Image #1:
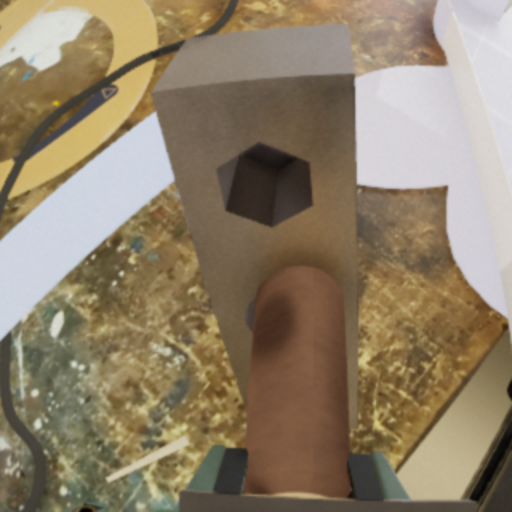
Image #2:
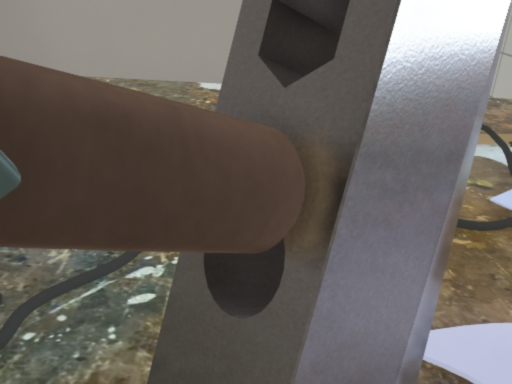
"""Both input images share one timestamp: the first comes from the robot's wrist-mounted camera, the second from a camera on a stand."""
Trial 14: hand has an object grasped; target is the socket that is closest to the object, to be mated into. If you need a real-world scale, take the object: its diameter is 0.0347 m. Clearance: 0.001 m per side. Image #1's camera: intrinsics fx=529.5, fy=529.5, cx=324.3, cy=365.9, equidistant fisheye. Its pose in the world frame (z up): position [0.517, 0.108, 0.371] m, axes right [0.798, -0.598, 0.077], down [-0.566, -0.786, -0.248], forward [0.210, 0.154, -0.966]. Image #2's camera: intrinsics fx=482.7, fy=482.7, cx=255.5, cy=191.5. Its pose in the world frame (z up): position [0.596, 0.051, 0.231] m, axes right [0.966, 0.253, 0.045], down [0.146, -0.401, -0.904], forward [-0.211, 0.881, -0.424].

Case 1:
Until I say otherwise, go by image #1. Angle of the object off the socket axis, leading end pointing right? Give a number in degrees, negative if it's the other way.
-1

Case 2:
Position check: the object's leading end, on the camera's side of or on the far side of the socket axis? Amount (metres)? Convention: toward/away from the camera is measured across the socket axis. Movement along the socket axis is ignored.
0.0225 m to the camera's side

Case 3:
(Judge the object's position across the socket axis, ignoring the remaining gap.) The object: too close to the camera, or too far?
Too close

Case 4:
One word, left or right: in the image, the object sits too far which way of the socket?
right

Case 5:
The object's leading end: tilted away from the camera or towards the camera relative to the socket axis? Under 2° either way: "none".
none
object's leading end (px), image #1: (300, 292)
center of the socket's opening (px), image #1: (286, 318)
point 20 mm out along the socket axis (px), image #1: (284, 355)
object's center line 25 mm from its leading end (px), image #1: (299, 341)
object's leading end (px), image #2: (264, 190)
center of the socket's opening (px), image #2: (240, 255)
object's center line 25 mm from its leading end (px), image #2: (191, 180)
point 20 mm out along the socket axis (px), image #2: (185, 252)
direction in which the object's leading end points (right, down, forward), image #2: [0.73, 0.10, 0.68]
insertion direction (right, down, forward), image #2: [0.73, 0.13, 0.67]
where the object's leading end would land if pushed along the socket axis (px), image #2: (276, 192)
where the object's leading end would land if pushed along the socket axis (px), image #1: (300, 283)

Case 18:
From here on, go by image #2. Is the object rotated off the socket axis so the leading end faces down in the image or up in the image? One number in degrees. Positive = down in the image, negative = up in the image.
-2

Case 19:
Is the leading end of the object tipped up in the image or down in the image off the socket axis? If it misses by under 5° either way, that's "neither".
neither

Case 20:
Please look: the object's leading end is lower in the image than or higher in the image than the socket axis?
higher

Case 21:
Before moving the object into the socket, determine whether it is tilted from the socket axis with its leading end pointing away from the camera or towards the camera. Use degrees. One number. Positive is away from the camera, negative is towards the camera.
1
